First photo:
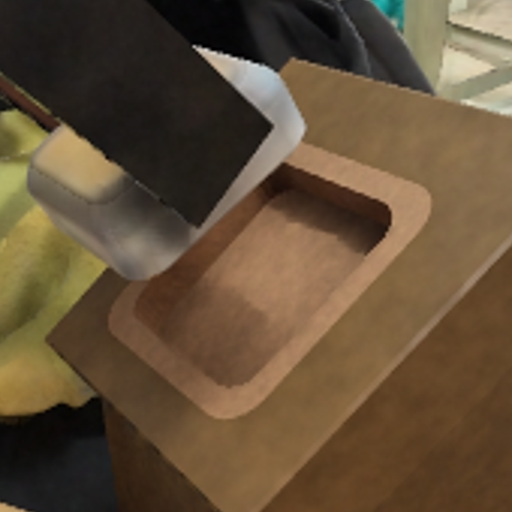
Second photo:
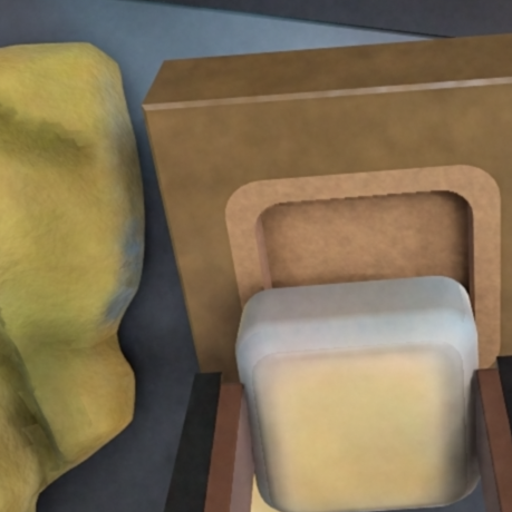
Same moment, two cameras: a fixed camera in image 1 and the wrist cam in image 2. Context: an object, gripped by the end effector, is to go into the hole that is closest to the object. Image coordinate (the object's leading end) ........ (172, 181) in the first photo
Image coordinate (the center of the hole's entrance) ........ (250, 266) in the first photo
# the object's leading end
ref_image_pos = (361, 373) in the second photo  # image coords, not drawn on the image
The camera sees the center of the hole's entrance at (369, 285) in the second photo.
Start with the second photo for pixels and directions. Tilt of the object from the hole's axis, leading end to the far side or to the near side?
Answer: Far side
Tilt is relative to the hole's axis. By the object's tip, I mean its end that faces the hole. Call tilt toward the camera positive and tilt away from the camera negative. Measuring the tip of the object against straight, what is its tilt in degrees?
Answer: -7°
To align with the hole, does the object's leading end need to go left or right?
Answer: Right
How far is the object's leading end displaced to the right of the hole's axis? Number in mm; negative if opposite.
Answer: -1.6
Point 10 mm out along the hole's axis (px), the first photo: (218, 230)
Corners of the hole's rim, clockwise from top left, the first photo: (264, 153), (407, 212), (234, 399), (124, 311)
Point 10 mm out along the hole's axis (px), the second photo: (370, 322)
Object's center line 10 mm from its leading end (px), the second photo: (362, 417)
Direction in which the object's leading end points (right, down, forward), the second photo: [0.00, -0.36, 0.93]
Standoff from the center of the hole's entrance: 21.8 mm
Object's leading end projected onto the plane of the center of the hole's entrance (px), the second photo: (360, 285)
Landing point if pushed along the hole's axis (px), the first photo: (246, 263)
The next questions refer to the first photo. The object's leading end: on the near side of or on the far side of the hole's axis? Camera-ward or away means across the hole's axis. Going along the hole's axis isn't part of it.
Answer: Far side
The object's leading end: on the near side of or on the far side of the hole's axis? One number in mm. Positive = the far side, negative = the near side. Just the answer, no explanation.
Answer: +1.6
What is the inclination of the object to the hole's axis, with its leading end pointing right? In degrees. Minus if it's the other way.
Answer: -7
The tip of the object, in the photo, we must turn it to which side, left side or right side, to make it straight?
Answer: right
